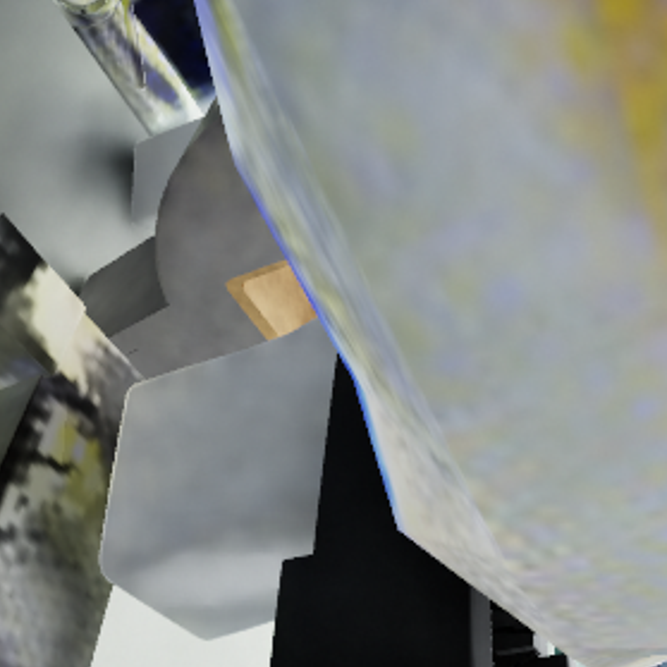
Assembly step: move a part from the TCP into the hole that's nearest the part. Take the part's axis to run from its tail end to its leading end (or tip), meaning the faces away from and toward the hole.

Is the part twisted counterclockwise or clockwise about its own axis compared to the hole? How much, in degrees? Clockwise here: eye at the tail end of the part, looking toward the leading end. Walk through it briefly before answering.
Across its leading end, its midline runs from (175, 426) to (470, 325)
Matched to the hole, that would run from (179, 430) to (467, 320)
So it's rolled about 3° clockwise
Final answer: Clockwise, 3°
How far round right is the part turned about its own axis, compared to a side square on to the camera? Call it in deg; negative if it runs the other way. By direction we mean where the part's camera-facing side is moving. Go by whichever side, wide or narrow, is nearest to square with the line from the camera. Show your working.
Across its leading end, its midline runs from (175, 426) to (470, 325)
Square to the camera, that would run from (145, 374) to (478, 382)
So it's rolled about 29° left
Final answer: -29
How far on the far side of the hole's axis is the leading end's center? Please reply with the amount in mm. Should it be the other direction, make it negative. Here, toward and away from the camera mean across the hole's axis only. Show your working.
Leading end at (312, 378), hole at (402, 297)
Gap along the axis ≈ 30.6 mm
Pushed straight in, it lands at (339, 270)
Its miss has a component of 13.8 px towards the camera
Scale that way ≈ 3.5 px/mm
Offset = 13.8 / 3.5 = 3.9 mm
Final answer: -3.9
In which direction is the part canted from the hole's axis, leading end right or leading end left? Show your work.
Leading end at (312, 378)
30 mm back along its center line: (309, 517)
If it were straight, that would be at (280, 514)
The difference has a component of 28.9 px right
At about 6.08 px/mm, that's 28.9 / 6.08 = 4.8 mm
Its tail end leans asin(4.8 / 30) = 9° that way, so its leading end points left
Final answer: Left
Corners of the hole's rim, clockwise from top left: (237, 282), (514, 194), (570, 315), (314, 380)
